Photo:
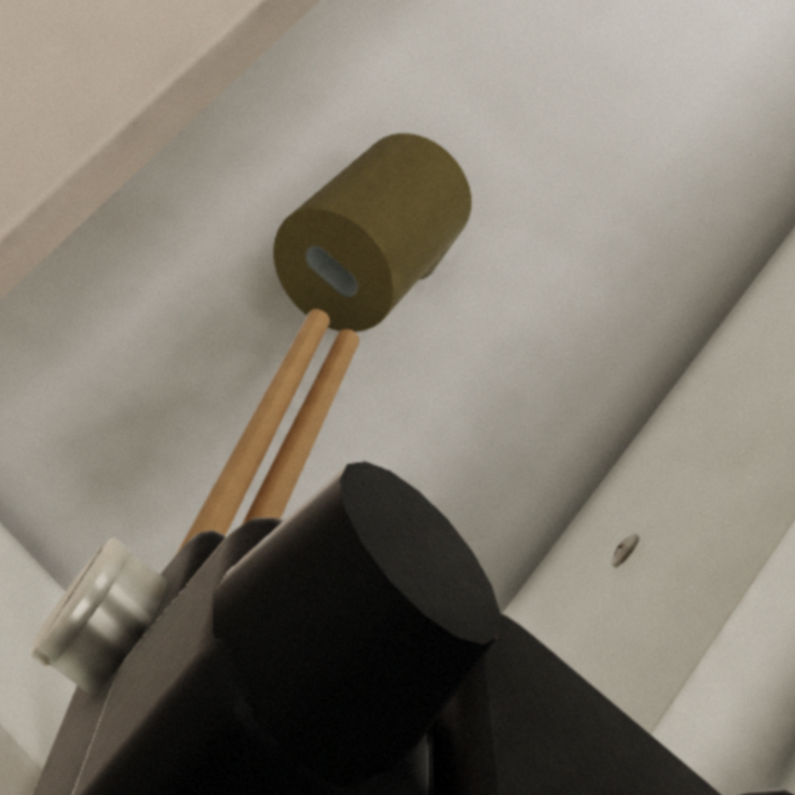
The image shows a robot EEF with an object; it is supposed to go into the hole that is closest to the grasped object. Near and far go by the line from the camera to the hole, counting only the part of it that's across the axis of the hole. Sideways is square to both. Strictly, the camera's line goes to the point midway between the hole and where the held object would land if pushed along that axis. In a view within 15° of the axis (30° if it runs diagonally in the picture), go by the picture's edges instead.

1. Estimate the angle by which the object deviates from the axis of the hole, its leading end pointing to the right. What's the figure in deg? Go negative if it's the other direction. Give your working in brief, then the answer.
Leading end at (335, 325)
50 mm back along its center line: (241, 514)
If it were straight, that would be at (189, 480)
The difference has a component of 61.0 px to the right
At about 5.99 px/mm, that's 61.0 / 5.99 = 10.2 mm
Its tail end leans asin(10.2 / 50) = 12° that way, so its leading end points to the left
Final answer: -12
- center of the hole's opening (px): (331, 271)
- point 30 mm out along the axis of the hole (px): (256, 344)
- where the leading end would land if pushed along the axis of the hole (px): (372, 286)
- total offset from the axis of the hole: 10.1 mm
